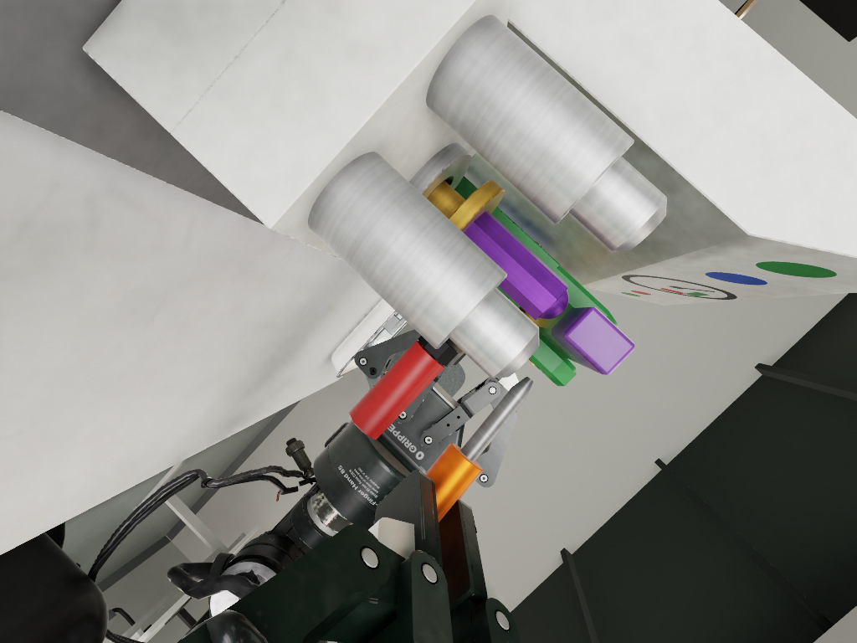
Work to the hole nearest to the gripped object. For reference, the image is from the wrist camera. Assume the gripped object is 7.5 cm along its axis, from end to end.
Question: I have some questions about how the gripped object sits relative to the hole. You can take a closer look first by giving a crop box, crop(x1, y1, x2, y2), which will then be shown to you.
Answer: crop(450, 330, 580, 460)
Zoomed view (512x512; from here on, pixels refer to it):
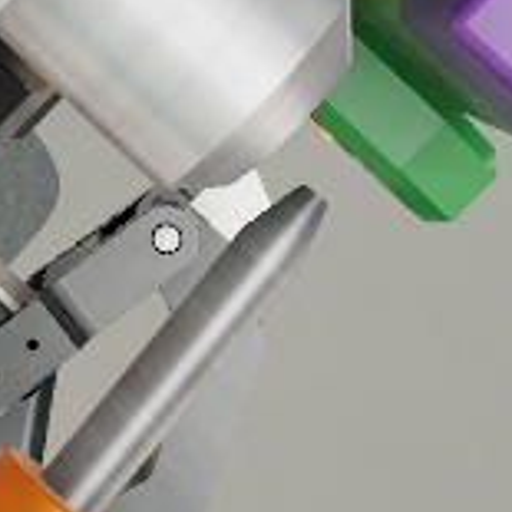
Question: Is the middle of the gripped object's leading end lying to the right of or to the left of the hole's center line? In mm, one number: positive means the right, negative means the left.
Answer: 3.7
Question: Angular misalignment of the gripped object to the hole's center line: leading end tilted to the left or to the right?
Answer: left
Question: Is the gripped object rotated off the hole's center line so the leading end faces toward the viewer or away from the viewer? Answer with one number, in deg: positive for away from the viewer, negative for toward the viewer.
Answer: 4
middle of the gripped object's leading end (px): (315, 193)
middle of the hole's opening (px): (320, 124)
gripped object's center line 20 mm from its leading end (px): (165, 378)
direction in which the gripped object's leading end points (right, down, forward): [0.64, -0.77, 0.03]
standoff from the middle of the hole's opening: 4.4 mm
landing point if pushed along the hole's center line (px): (352, 156)
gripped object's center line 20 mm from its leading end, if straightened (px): (151, 362)
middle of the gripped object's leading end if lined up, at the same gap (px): (282, 163)
